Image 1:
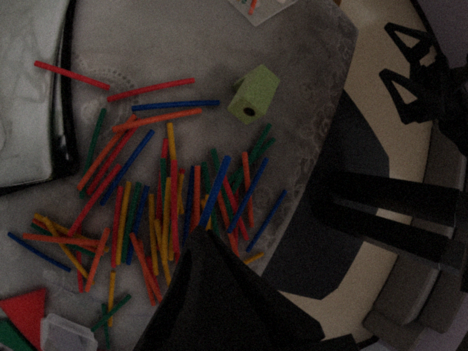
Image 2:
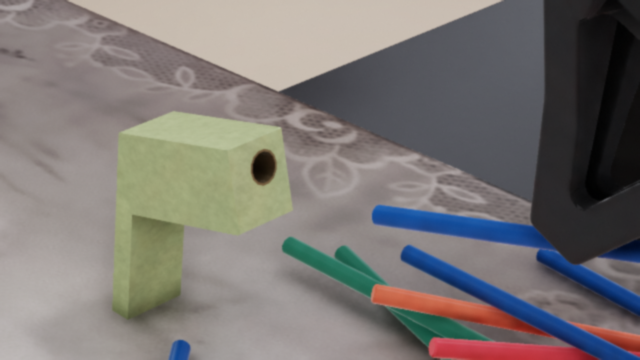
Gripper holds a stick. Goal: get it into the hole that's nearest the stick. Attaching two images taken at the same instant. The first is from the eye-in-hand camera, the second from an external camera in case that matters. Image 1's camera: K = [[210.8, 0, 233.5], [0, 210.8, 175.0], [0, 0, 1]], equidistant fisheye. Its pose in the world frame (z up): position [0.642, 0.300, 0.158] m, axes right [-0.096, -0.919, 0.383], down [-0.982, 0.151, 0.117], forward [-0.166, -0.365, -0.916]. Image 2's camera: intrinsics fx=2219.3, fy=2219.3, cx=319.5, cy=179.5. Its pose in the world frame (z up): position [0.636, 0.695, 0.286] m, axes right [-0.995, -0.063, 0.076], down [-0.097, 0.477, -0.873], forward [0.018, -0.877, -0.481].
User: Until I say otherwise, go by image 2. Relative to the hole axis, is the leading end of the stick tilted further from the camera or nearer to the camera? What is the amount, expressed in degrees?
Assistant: Nearer, 5 degrees

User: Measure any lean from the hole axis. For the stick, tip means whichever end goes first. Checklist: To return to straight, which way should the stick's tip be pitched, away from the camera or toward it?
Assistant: The tip should be pitched 5° away from the camera.

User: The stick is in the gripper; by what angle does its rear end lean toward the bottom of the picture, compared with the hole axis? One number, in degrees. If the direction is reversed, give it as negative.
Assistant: -2

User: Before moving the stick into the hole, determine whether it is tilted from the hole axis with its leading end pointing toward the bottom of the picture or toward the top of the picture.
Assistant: Down

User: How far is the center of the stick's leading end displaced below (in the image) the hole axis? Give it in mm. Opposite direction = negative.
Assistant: 6.4

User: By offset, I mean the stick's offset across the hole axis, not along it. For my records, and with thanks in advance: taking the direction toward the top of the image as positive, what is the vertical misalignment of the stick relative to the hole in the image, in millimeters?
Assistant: -6.4 mm

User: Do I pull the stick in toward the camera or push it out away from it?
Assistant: Pull it in toward the camera, 7.0 mm.

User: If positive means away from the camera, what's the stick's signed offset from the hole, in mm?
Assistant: +7.0 mm

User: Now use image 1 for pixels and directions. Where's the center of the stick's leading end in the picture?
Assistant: (227, 156)

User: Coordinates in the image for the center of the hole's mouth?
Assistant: (249, 112)

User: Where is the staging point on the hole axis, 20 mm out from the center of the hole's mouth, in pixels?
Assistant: (237, 135)

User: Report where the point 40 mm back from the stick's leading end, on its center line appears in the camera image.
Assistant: (205, 217)

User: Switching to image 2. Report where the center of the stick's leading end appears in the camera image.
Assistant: (376, 214)

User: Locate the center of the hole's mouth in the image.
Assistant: (263, 167)

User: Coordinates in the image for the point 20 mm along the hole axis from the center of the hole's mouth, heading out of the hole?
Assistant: (324, 177)

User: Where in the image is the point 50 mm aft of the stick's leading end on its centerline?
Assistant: (561, 241)

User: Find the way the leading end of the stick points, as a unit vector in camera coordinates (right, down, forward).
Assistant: [-0.78, -0.10, 0.62]

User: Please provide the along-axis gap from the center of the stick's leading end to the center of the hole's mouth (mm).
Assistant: 31.5 mm

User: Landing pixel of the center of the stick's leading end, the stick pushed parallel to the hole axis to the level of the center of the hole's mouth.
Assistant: (279, 197)

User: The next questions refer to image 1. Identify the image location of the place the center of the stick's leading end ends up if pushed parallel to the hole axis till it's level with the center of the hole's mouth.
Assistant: (246, 119)

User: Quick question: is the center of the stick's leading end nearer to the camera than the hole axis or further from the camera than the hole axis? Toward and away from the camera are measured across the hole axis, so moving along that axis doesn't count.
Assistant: Further
